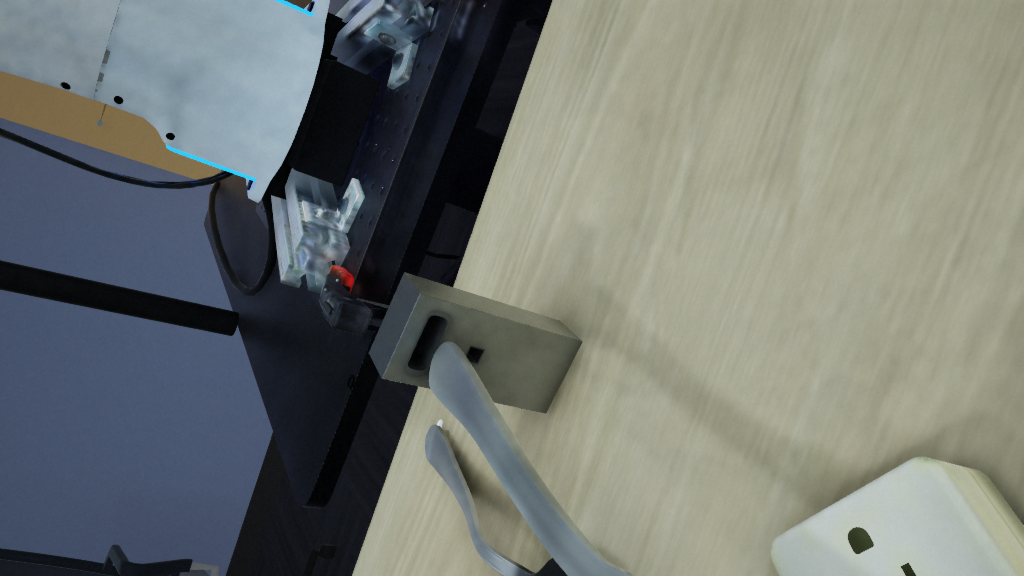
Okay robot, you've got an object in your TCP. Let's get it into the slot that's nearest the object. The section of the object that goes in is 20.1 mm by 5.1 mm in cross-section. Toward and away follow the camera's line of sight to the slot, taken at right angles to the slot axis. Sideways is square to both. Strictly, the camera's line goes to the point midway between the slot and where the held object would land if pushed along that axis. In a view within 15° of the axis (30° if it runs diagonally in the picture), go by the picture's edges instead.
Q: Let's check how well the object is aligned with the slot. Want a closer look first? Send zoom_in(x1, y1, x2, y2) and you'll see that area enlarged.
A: zoom_in(370, 270, 560, 460)
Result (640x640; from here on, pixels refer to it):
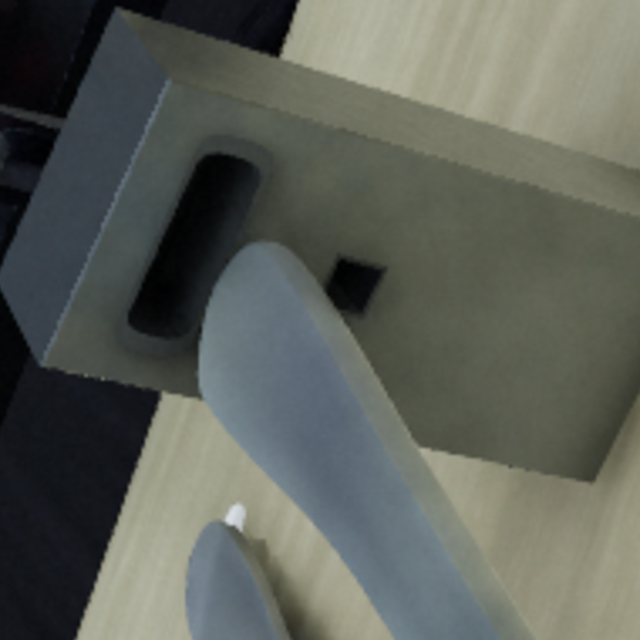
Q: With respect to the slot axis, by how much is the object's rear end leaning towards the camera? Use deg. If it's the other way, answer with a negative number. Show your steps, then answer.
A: If it were straight, the object would be seen about 35° from end-on
It's seen about 34° from end-on
Its rear end leans 35 - 34 = 1° towards the camera, so its leading end points away from the camera
Answer: 1
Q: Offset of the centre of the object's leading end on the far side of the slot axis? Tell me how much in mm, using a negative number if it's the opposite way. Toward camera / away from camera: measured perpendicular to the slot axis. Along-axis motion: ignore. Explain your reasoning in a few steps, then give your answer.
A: Leading end at (224, 290), slot at (195, 247)
Gap along the axis ≈ 3.2 mm
Pushed straight in, it lands at (215, 277)
Its miss has a component of 36.2 px away from the camera
Scale that way ≈ 7.21 px/mm
Offset = 36.2 / 7.21 = 5.0 mm
Answer: 5.0
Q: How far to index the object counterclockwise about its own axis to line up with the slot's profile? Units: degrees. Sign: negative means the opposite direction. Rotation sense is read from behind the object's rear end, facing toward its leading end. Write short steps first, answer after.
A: Across its leading end, its midline runs from (208, 328) to (240, 252)
Matched to the slot, that would run from (207, 328) to (242, 252)
So it's rolled about 2° counterclockwise
Answer: -2
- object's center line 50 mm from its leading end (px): (391, 529)
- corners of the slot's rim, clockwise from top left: (203, 147), (270, 166), (188, 344), (121, 329)
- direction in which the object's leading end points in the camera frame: [-0.41, -0.38, 0.83]
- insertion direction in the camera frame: [-0.41, -0.39, 0.83]
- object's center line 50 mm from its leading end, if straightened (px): (390, 534)
